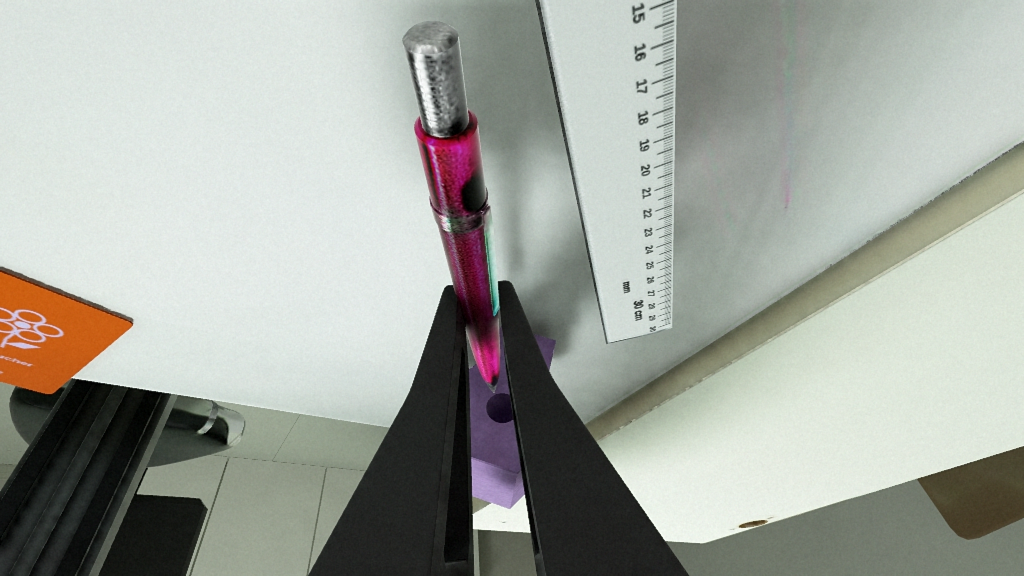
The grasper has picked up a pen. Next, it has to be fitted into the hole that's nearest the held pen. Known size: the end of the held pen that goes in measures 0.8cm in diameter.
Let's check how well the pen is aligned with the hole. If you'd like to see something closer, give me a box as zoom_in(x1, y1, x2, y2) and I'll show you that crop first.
zoom_in(450, 340, 560, 450)
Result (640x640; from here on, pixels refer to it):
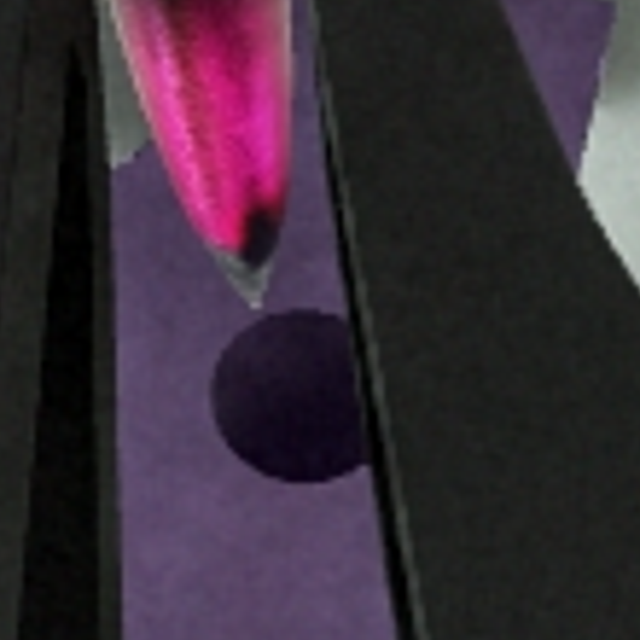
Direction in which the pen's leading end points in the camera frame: [0.02, 0.50, 0.86]
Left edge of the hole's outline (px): (210, 386)
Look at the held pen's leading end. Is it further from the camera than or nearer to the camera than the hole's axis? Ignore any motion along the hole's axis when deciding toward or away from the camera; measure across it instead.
Further
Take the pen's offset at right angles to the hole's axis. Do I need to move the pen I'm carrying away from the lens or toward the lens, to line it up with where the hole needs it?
I need to move it toward the lens.
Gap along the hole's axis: 7.1 mm
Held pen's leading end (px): (255, 300)
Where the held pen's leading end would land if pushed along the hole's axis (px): (251, 347)
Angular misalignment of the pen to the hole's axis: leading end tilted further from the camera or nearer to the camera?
Further
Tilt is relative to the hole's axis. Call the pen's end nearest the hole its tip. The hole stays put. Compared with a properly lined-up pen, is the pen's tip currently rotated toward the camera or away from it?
The tip is rotated 12° away from the camera.
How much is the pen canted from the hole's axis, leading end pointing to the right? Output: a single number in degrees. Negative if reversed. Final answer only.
4
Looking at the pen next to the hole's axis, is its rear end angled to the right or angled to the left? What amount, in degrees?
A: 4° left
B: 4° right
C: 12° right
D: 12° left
A
